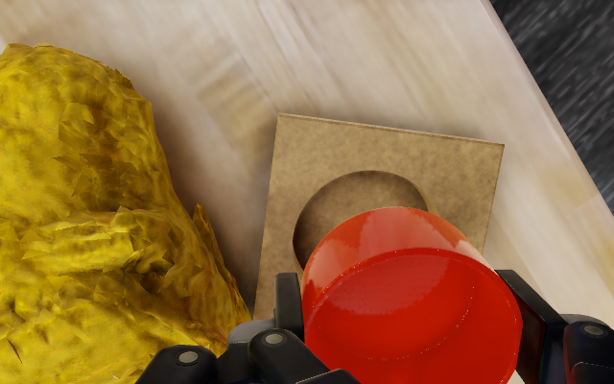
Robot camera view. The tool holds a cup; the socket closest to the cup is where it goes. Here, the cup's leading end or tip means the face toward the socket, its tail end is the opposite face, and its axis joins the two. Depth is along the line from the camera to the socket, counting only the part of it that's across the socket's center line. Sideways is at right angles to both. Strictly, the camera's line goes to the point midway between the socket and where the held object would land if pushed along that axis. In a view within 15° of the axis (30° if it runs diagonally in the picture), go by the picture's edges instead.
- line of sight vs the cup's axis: 33 deg
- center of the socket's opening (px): (368, 246)
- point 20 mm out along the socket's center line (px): (377, 261)
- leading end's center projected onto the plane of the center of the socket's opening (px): (372, 254)
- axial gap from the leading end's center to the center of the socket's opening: 36.5 mm
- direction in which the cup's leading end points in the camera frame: [-0.03, -0.35, 0.94]
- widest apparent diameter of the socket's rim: 153 px
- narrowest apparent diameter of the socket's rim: 145 px
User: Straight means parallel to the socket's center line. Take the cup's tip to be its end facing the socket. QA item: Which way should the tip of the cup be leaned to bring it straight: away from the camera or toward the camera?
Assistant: The tip should be leaned 8° away from the camera.
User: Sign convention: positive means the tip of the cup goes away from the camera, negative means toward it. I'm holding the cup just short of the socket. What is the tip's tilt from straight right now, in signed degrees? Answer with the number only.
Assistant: -8
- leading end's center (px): (389, 287)
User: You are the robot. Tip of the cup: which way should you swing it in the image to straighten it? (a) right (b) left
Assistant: b
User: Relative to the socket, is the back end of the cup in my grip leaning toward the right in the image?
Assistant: No
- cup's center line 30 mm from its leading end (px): (409, 342)
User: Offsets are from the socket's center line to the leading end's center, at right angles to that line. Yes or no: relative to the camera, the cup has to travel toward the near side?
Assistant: Yes
